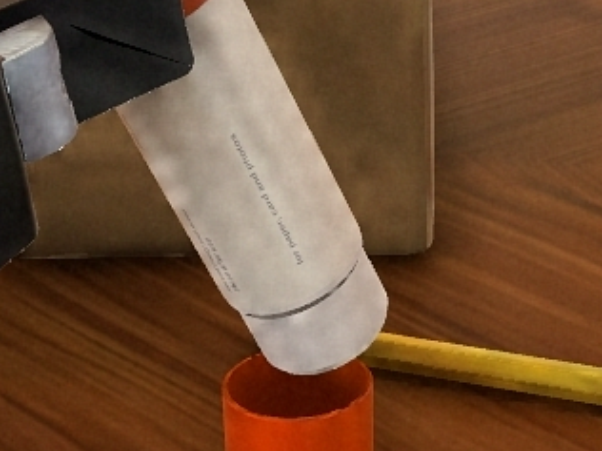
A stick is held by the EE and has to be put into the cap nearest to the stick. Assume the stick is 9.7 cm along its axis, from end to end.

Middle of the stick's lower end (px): [330, 333]
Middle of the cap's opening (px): [297, 382]
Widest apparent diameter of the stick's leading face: 125 px
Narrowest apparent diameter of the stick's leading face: 74 px
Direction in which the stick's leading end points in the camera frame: [0.37, 0.75, 0.54]
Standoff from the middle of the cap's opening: 8.9 mm
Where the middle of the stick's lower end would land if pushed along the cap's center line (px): [332, 375]

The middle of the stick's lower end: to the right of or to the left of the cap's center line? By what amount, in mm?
Right, 6.5 mm

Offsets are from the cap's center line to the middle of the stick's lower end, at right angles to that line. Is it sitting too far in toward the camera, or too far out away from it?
Too far out away from it

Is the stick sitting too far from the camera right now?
Yes

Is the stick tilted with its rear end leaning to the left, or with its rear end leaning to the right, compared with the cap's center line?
Left

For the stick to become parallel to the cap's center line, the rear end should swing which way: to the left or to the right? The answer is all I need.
Right

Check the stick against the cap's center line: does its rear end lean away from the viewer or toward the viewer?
Toward

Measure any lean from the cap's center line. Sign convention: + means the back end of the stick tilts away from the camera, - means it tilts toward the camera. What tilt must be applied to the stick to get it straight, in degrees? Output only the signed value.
+10
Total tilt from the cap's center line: 24°
